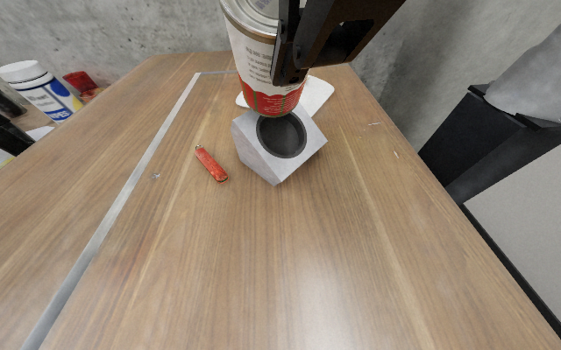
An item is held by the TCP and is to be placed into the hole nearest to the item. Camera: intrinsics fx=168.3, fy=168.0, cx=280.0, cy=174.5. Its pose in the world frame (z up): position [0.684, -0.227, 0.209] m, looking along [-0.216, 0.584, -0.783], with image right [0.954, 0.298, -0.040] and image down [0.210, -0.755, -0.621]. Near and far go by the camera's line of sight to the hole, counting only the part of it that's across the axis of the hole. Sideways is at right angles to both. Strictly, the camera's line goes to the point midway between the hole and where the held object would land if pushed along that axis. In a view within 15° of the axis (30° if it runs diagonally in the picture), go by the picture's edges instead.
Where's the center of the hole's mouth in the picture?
[283, 132]
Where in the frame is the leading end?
[271, 90]
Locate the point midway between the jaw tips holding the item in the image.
[271, 33]
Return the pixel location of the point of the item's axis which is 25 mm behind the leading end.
[272, 75]
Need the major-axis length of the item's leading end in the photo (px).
58
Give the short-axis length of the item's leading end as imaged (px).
54
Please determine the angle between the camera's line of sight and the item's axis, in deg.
32
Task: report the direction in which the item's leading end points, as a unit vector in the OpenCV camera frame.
[-0.08, 0.08, 0.99]
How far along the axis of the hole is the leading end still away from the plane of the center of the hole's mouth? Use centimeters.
4.3 cm
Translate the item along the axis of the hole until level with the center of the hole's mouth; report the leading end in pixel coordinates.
[261, 110]
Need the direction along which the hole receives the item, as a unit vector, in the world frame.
[-0.52, 0.27, -0.81]
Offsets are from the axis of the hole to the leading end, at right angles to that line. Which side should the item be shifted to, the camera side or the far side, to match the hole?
The camera side, 7 mm.
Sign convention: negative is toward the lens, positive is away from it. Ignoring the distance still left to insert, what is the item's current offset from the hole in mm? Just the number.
7
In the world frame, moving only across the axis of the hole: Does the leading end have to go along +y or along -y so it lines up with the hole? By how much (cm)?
0.9 cm -y
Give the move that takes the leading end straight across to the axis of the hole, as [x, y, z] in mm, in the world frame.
[33.0, -9.2, -24.2]
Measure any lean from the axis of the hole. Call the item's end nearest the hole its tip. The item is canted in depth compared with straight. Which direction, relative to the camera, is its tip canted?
Away from the camera
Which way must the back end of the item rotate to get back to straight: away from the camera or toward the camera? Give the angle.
Away from the camera, 15°
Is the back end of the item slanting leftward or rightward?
It slants leftward.
